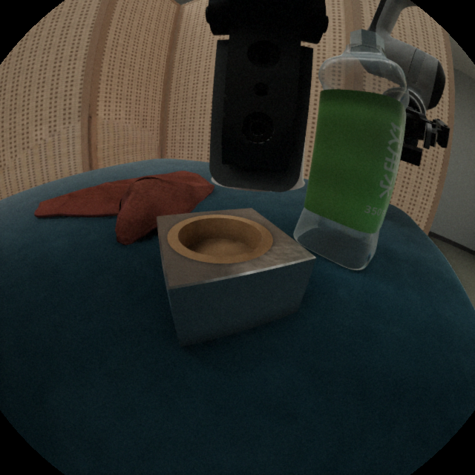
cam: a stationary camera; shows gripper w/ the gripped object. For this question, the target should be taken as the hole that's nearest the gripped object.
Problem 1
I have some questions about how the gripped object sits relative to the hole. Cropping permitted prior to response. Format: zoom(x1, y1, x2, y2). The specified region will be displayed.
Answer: zoom(140, 50, 410, 320)
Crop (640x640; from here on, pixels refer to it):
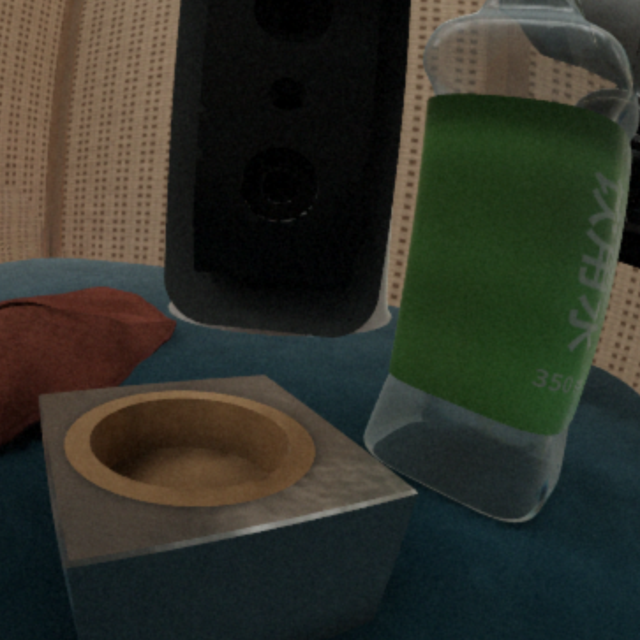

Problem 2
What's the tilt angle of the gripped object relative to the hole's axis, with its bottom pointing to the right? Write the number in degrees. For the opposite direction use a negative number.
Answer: +4

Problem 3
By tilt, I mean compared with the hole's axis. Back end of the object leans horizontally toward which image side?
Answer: Left

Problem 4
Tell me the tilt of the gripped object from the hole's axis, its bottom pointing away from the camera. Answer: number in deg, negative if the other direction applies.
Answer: +3

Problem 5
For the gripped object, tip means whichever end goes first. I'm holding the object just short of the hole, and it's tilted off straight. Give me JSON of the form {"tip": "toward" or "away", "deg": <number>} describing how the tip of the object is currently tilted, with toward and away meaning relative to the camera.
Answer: {"tip": "away", "deg": 3}

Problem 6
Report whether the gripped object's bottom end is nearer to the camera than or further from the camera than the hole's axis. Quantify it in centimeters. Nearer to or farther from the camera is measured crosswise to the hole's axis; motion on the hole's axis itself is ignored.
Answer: 0.14 cm nearer

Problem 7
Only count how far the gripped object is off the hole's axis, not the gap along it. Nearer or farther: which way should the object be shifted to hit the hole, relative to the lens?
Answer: Farther

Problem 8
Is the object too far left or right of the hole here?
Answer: right

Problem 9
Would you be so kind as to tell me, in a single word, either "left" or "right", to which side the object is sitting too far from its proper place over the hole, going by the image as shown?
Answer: right

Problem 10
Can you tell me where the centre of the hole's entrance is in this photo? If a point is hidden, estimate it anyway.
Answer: (190, 435)

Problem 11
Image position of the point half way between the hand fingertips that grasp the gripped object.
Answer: (277, 243)

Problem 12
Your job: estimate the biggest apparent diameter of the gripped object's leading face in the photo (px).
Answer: 223

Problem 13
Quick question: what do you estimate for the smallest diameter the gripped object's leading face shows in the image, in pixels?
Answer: 51

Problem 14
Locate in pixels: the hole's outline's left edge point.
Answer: (93, 427)

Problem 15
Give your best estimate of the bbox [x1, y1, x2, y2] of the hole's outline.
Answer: [89, 398, 290, 489]

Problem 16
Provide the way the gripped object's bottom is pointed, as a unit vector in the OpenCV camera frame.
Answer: [0.00, 0.86, 0.50]

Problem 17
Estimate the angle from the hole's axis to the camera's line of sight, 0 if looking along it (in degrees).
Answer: 63

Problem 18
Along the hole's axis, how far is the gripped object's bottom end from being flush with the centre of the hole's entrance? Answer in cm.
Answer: 2.36 cm

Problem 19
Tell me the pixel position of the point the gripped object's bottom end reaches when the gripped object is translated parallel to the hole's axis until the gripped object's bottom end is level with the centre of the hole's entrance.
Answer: (264, 445)
